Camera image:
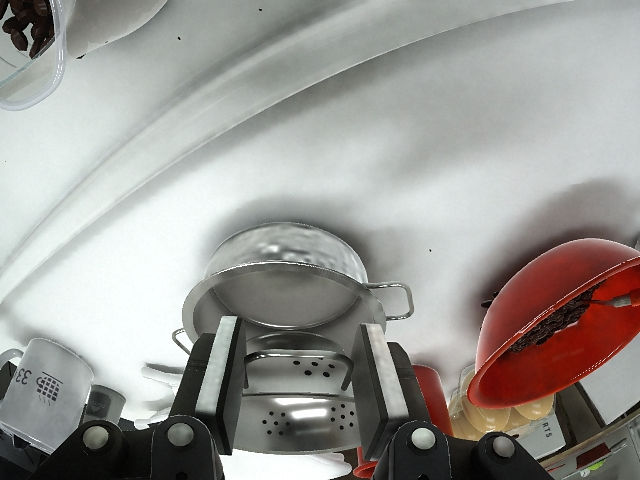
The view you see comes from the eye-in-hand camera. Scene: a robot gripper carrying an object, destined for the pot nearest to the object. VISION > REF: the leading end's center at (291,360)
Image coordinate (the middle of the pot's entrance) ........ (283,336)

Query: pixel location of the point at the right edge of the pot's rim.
(374,338)
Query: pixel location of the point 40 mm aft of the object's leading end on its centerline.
(291,433)
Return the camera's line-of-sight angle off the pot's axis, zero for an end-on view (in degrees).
56°
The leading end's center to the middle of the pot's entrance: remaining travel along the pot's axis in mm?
3.7 mm
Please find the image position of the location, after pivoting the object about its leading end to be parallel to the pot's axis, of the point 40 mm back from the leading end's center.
(290,432)
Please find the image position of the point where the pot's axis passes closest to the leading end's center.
(282,343)
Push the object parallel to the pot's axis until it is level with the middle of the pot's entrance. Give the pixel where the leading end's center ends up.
(291,354)
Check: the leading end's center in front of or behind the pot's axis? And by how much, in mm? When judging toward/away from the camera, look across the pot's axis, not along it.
behind, 16.3 mm
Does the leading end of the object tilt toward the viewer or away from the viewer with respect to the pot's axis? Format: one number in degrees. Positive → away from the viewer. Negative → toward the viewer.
-2
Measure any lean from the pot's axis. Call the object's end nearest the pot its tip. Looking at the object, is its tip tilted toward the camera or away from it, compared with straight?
toward
